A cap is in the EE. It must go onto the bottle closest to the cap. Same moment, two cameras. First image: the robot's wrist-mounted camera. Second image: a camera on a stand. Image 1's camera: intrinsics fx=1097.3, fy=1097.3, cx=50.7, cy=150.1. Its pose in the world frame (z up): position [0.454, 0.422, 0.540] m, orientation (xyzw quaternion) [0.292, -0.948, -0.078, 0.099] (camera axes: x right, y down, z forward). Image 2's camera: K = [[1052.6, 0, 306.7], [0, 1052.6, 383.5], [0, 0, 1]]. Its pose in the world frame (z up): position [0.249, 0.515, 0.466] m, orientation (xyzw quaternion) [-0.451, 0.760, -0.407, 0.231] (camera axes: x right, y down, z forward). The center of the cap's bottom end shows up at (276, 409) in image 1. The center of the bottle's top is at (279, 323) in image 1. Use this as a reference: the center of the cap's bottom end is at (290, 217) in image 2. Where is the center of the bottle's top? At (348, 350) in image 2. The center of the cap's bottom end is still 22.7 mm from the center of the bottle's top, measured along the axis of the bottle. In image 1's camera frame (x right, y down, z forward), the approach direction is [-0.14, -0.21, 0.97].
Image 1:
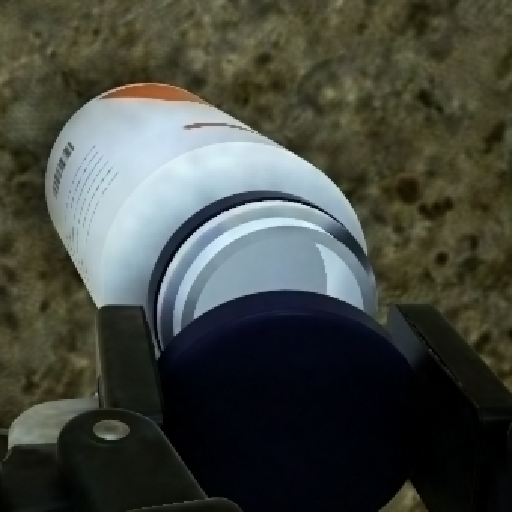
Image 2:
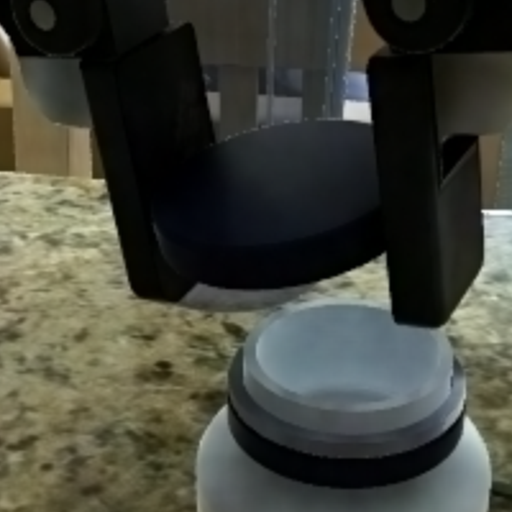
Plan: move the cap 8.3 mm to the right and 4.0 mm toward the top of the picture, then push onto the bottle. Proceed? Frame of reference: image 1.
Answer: No. Tilt the cap's back end 8.3 deg to the right and 8.0 deg toward the top of the picture, pivoting on its leading end. Then make that move, and push it straight on.
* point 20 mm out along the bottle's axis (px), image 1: (326, 372)
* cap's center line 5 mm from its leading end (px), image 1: (283, 430)
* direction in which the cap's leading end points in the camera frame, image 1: [0.00, -0.34, 0.94]
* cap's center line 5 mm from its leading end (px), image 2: (284, 186)
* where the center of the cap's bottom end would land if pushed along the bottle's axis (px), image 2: (289, 349)
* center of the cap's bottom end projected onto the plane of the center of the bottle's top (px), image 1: (229, 349)

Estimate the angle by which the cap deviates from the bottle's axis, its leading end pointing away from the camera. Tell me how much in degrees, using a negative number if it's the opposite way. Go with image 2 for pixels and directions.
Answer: 3.9

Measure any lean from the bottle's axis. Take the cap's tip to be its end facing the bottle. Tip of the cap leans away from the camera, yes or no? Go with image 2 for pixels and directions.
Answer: Yes
